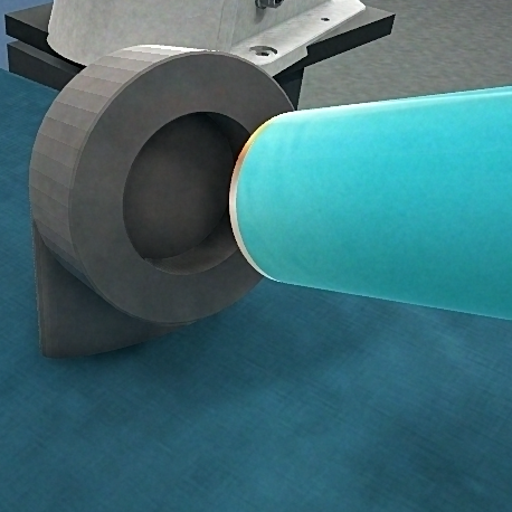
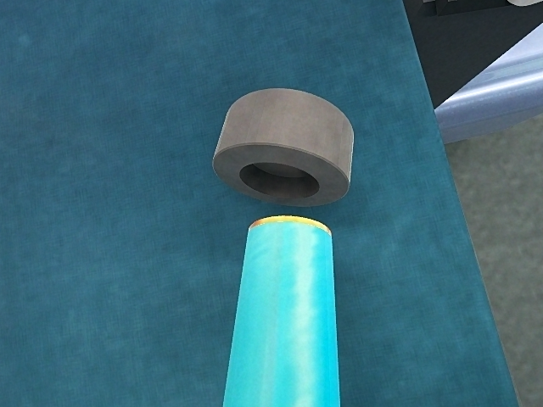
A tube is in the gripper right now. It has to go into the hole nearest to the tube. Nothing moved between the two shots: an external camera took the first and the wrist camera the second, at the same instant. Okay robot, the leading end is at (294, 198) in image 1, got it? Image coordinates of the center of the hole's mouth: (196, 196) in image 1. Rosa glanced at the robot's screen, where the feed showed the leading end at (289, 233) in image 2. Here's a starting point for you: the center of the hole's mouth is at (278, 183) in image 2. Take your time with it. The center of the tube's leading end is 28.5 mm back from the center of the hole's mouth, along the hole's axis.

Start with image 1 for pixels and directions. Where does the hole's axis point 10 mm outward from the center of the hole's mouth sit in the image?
(216, 204)

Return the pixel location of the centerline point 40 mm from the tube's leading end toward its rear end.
(437, 201)

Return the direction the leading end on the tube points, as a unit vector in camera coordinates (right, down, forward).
[-0.49, -0.13, 0.86]

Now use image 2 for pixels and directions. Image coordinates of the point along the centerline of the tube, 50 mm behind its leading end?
(283, 349)

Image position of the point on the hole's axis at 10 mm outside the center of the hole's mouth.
(275, 199)

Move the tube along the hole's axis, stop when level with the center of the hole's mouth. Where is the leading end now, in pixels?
(297, 183)

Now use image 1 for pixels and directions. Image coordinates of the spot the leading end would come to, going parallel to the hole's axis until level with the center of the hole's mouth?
(228, 175)

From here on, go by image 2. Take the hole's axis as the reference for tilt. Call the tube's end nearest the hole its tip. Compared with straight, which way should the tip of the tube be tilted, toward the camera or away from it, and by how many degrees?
Toward the camera, 11.1°

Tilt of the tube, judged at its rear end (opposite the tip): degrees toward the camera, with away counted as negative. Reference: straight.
11.1°

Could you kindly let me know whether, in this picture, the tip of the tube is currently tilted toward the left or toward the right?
The tip is tilted toward the left.

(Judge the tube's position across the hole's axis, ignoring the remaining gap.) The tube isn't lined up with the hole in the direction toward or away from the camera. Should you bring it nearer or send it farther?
Farther

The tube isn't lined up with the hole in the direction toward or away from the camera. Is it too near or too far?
Too near

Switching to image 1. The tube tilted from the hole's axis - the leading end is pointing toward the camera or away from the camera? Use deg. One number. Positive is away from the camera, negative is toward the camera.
-0.2
